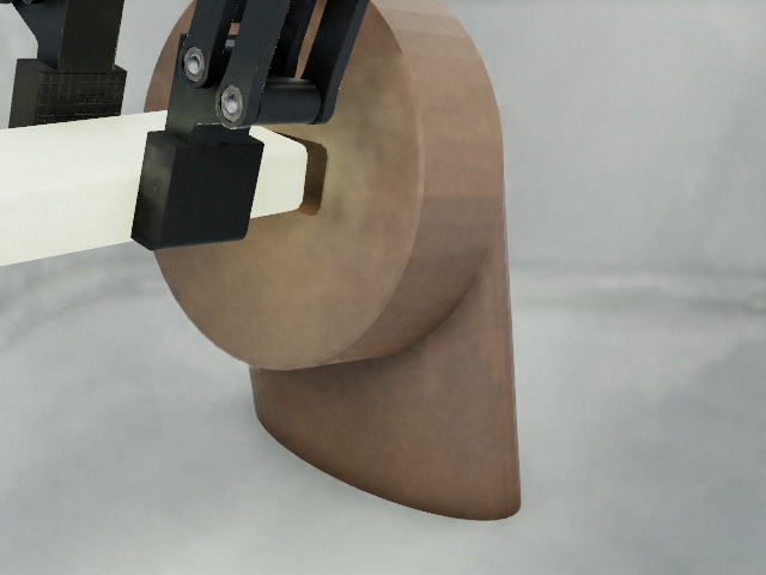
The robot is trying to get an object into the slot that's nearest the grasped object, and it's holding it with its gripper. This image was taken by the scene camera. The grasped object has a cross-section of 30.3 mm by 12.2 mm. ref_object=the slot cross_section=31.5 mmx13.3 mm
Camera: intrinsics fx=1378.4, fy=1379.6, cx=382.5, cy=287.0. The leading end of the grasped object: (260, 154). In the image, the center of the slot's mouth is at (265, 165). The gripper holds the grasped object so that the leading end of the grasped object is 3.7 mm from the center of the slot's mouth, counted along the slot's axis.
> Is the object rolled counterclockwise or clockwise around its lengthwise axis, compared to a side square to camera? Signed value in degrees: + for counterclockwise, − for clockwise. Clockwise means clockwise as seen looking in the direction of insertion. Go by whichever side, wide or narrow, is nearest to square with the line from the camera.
-22
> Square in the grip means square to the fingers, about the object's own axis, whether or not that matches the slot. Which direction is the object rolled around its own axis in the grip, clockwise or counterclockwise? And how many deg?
Counterclockwise, 3°
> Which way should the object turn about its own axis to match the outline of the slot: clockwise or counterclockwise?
Counterclockwise
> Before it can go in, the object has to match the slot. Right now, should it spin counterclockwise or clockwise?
counterclockwise
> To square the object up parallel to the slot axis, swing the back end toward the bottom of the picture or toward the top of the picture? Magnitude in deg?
Up, 7°
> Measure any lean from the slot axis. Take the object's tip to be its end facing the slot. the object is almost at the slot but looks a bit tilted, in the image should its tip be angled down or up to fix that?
its tip should be angled down.
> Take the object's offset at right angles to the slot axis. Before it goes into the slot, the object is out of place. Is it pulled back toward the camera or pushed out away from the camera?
Pulled back
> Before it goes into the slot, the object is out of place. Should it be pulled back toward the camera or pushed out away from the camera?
Pushed out
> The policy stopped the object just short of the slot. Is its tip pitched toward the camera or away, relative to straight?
Its tip is pitched toward the camera.
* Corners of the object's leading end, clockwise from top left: (215, 103), (314, 145), (307, 208), (211, 162)
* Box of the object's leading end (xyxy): [211, 103, 314, 208]
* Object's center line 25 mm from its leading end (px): (148, 171)
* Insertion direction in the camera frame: [0.67, -0.06, 0.74]
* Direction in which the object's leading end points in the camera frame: [0.71, -0.18, 0.68]
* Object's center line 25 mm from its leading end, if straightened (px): (153, 153)
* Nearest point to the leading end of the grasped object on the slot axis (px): (251, 165)
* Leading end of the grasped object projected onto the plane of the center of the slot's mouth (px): (274, 154)
